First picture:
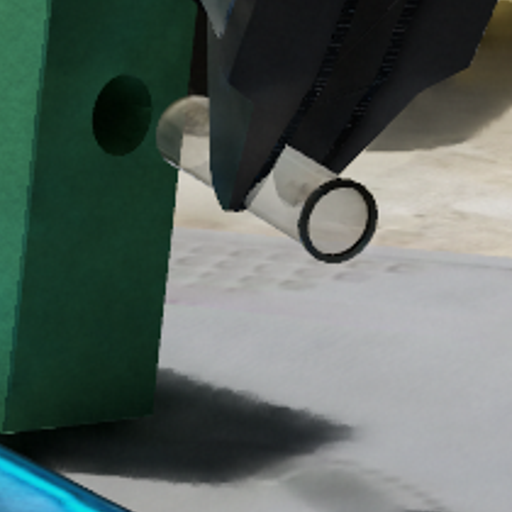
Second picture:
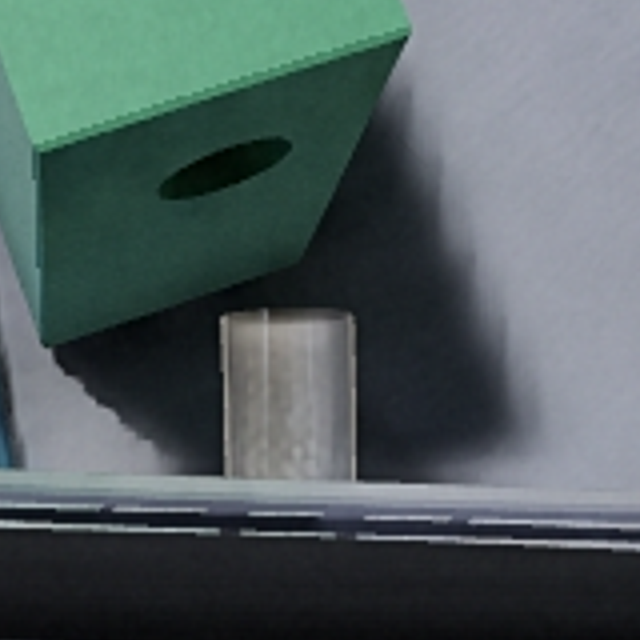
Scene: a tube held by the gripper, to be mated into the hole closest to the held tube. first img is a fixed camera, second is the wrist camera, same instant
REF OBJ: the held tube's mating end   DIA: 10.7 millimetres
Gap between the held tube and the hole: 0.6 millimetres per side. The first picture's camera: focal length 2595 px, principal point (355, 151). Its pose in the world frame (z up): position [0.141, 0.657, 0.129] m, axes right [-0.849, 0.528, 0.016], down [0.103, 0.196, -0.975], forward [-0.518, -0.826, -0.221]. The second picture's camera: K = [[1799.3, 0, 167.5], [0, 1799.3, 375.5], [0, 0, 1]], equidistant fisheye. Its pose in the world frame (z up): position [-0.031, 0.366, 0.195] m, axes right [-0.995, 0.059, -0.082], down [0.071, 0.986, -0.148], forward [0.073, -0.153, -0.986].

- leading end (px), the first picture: (190, 131)
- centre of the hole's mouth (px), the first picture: (122, 115)
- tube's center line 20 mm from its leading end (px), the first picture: (254, 170)
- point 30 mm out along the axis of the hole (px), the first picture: (273, 147)
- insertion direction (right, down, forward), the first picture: [-0.75, -0.16, 0.64]
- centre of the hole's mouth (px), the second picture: (224, 169)
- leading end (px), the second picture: (287, 316)
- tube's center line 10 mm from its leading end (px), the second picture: (290, 438)
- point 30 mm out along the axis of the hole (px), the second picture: (353, 506)
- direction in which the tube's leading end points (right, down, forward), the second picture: [-0.02, -1.00, 0.08]
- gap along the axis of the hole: 13.4 mm
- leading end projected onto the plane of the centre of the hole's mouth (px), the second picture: (230, 168)
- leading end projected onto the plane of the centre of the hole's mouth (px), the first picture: (124, 117)

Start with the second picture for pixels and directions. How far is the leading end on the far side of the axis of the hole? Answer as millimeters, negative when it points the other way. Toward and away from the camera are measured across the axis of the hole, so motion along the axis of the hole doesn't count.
0.4

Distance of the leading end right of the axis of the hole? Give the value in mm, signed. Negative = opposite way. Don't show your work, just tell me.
0.5

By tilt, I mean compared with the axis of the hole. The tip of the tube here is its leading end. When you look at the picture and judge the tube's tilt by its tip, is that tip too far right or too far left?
The tip is too far right.

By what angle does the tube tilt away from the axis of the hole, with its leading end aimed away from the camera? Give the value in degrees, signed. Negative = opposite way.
-3.3

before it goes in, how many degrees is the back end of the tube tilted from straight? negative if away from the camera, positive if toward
-3.3°

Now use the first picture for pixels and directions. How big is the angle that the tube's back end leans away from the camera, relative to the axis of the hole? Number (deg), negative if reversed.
-17.4

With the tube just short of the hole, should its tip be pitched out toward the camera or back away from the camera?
Out toward the camera
